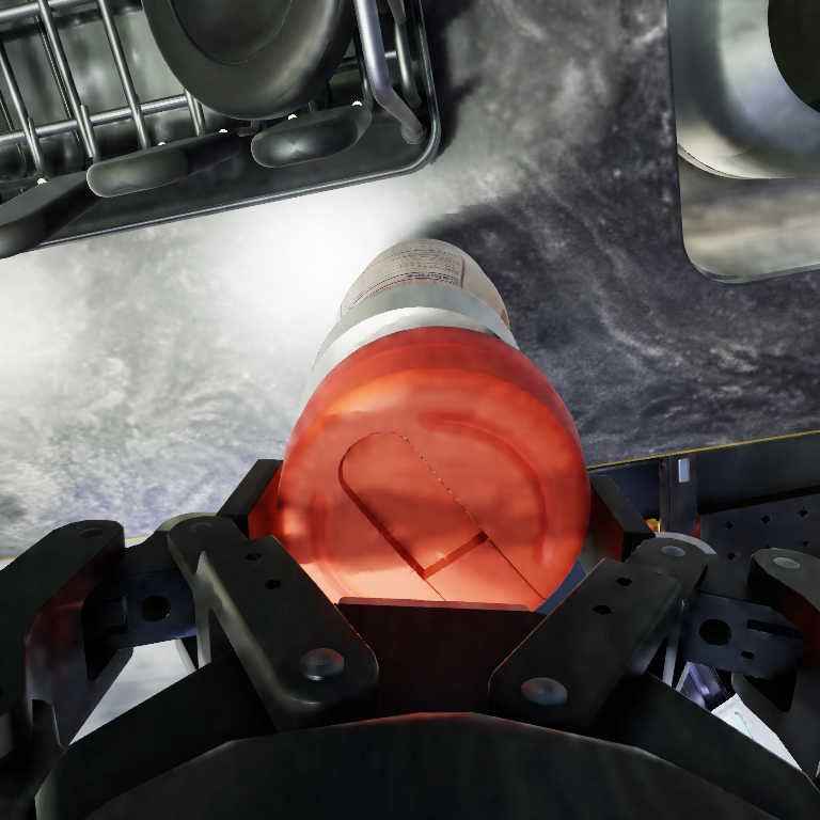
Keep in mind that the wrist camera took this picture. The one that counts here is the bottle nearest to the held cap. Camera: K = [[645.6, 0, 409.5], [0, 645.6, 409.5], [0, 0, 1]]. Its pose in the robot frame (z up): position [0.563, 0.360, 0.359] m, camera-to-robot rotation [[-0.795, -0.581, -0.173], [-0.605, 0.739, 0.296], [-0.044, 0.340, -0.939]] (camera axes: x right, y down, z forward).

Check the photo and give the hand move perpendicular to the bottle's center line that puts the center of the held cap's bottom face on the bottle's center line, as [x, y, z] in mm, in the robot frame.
[6.7, -2.3, 0.0]
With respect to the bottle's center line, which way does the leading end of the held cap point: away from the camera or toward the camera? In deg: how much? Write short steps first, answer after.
If it were straight, the held cap would be seen about 24° from end-on
It's seen about 27° from end-on
Its back end leans 27 - 24 = 3° away from the camera, so its leading end points toward the camera
Final answer: Toward, 3°
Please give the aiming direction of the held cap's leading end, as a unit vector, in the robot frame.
[0.05, -0.03, -1.00]
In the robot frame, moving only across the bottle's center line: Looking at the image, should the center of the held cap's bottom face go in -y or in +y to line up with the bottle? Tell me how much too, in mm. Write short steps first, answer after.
Move right ≈ -4.2 mm, along [-0.82, -0.57, 0.00]
Move away from the camera ≈ -5.7 mm, along [-0.57, 0.82, 0.00]
y: -4.2 × -0.57 + -5.7 × 0.82 = -2.3 mm
Final answer: -y, 2.3 mm
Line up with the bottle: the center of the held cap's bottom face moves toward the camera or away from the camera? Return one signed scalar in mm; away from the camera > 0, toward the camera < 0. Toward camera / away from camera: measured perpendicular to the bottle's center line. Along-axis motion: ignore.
-5.7
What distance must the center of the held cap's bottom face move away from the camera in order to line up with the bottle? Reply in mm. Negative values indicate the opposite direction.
-5.7
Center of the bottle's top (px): (417, 427)
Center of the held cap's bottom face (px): (430, 460)
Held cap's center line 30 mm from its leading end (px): (431, 522)
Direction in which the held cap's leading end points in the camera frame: [0.03, -0.39, 0.92]
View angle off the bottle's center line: 22°
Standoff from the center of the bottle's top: 8.7 mm
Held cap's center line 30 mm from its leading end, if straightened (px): (428, 516)
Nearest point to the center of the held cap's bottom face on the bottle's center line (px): (416, 439)
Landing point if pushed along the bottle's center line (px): (431, 447)
